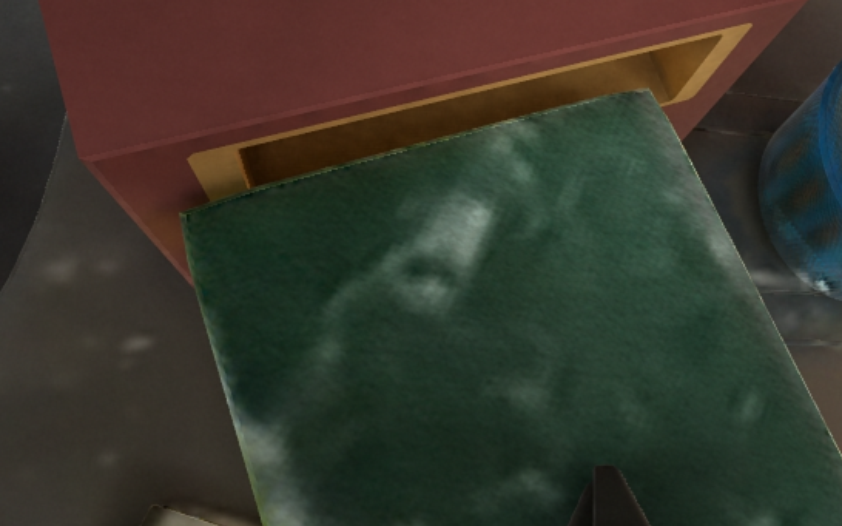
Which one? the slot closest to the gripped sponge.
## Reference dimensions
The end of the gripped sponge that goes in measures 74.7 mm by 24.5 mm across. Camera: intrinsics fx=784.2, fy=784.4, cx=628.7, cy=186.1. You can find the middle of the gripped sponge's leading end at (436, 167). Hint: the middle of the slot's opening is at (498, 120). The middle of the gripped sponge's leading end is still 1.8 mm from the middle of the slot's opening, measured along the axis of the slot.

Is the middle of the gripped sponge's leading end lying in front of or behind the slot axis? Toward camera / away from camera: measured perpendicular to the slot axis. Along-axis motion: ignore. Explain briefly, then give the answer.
Leading end at (436, 167), slot at (498, 120)
Gap along the axis ≈ 1.8 mm
Pushed straight in, it lands at (432, 157)
Its miss has a component of 13.4 px away from the viewer
Scale that way ≈ 2.13 px/mm
Offset = 13.4 / 2.13 = 6.3 mm
Answer: Behind
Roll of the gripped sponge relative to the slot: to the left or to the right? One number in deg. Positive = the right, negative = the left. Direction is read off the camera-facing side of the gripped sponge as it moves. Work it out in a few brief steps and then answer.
Across its leading end, its midline runs from (193, 235) to (628, 114)
Matched to the slot, that would run from (194, 236) to (629, 112)
So it's rolled about 1° to the right
Answer: 1
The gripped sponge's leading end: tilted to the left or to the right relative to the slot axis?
Left
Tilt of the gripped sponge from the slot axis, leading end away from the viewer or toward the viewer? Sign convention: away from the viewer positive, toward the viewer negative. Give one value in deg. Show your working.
If it were straight, the gripped sponge would be seen about 71° from end-on
It's seen about 67° from end-on
Its rear end leans 71 - 67 = 4° toward the viewer, so its leading end points away from the viewer
Answer: 4
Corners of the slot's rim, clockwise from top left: (232, 150), (726, 32), (672, 100), (258, 213)
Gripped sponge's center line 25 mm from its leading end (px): (491, 304)
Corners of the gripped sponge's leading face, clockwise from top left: (175, 202), (648, 79), (611, 144), (209, 262)
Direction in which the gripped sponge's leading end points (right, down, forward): [-0.41, -0.87, 0.28]
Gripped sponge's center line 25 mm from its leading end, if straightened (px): (488, 308)
